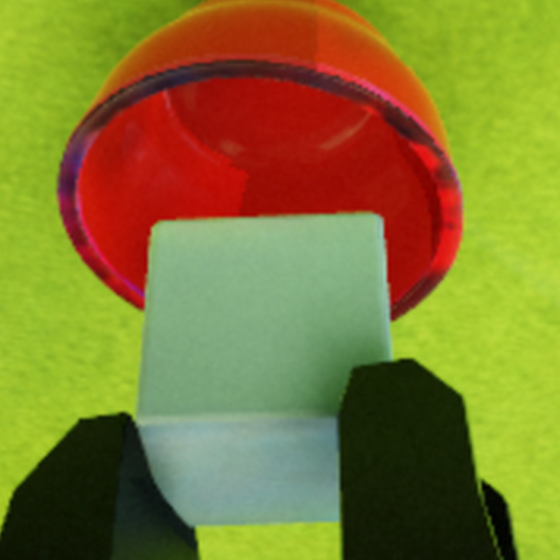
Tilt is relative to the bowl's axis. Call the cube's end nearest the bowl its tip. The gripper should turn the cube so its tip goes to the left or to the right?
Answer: So the tip goes to the right.

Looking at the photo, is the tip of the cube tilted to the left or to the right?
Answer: To the left.

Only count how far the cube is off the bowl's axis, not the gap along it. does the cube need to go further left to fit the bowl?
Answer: yes

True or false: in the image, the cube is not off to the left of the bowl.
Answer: True

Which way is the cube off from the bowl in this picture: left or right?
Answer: right

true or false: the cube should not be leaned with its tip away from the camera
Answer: false

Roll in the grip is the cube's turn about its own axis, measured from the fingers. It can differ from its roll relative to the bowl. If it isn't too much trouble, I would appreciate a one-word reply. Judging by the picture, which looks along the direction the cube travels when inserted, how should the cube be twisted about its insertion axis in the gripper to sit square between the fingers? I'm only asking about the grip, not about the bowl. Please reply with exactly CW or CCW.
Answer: CCW
